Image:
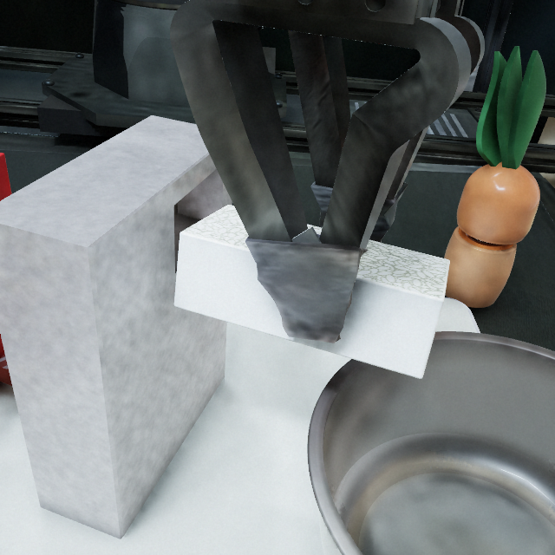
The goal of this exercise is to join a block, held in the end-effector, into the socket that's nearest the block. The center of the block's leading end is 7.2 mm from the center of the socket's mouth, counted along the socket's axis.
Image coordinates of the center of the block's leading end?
(202, 252)
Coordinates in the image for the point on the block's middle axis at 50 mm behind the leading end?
(364, 294)
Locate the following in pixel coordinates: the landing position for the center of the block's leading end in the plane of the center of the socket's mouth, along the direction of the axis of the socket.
(180, 246)
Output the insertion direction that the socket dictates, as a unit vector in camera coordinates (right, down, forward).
[-0.94, -0.25, 0.23]
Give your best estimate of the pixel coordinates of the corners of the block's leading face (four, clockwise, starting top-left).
(178, 231), (228, 203), (220, 268), (172, 306)
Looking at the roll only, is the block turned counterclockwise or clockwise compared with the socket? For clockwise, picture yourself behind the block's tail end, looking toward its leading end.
Clockwise
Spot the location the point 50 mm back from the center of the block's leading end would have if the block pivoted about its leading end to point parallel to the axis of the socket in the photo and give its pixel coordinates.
(364, 294)
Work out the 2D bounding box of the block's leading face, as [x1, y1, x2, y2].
[172, 203, 228, 306]
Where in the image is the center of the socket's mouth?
(200, 216)
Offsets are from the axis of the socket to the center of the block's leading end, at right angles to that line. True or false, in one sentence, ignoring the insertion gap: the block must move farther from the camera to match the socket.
True, it must move farther from the camera.
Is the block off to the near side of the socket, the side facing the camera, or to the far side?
near
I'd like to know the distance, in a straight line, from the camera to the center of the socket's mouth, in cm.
19.1 cm
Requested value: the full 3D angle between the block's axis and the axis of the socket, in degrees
0°
